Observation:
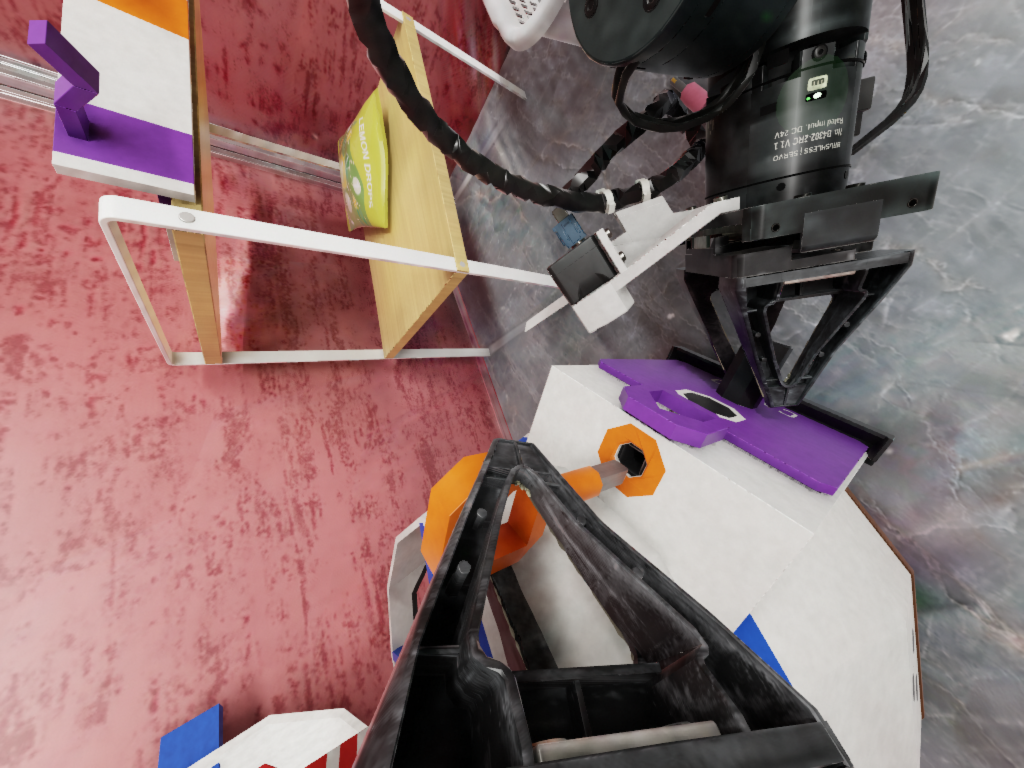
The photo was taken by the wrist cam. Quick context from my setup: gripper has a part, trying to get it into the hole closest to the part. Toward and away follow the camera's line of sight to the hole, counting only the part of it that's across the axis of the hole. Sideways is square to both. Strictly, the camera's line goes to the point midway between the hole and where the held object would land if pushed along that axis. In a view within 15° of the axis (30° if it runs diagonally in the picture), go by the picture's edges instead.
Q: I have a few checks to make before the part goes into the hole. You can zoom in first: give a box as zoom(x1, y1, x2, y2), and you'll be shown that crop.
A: zoom(590, 410, 690, 510)
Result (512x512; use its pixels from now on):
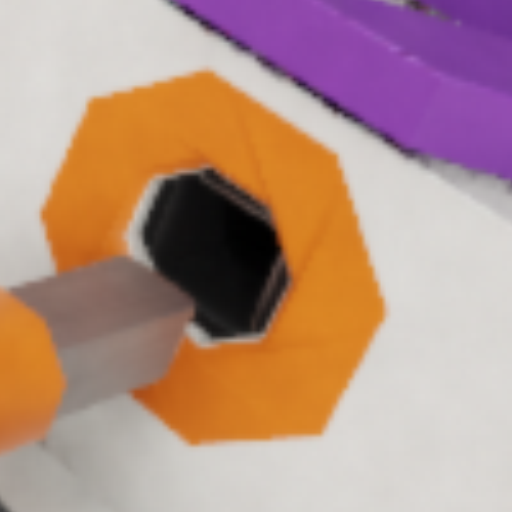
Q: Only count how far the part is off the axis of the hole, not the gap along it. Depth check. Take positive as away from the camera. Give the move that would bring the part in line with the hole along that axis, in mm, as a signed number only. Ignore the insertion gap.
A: -3
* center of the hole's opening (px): (199, 258)
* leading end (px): (161, 309)
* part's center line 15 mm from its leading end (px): (55, 345)
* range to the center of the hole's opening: 17.0 cm
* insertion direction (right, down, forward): [0.78, -0.04, 0.63]
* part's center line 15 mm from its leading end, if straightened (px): (58, 345)
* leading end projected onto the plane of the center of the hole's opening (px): (190, 299)
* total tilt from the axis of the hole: 1 degree
